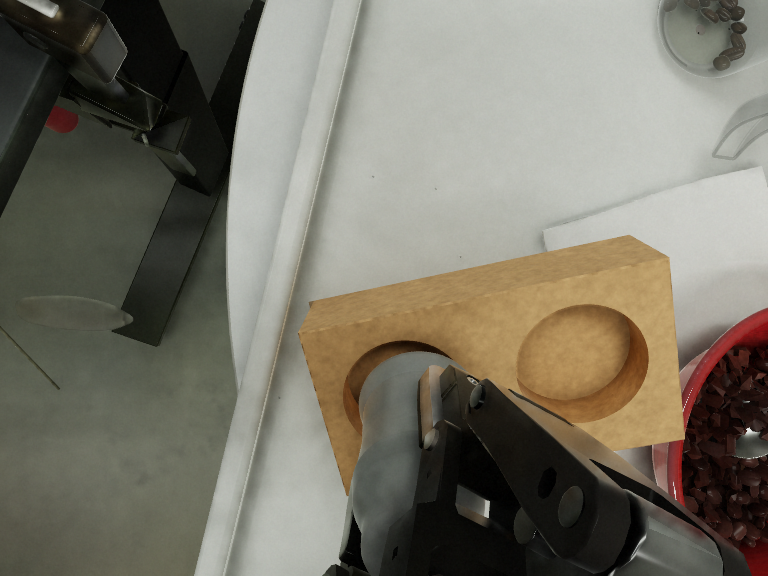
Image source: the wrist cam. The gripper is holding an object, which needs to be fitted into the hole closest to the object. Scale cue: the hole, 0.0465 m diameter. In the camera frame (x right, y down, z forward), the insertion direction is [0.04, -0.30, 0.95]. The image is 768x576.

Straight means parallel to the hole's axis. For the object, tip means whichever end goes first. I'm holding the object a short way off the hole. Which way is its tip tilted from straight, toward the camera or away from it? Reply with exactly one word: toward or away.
toward
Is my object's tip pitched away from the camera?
No.
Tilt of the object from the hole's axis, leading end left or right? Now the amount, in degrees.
1.5 degrees right
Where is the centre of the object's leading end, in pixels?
(419, 404)
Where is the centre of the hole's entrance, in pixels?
(405, 398)
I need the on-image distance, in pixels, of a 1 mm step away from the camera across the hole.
2.4
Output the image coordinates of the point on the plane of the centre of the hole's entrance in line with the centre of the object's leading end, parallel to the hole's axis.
(419, 398)
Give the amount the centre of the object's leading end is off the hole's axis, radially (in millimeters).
5.2
